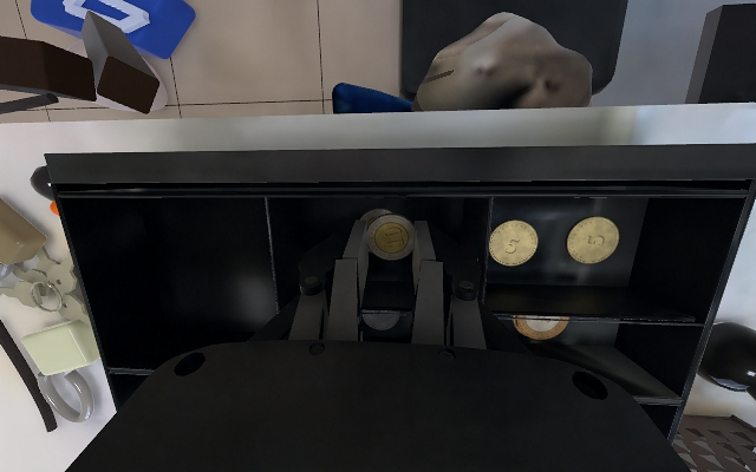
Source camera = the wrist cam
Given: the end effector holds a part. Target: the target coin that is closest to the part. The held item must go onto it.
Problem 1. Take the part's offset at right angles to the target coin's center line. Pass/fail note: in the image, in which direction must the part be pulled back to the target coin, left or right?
Left
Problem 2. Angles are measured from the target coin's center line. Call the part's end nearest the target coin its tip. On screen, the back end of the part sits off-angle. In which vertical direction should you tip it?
Up
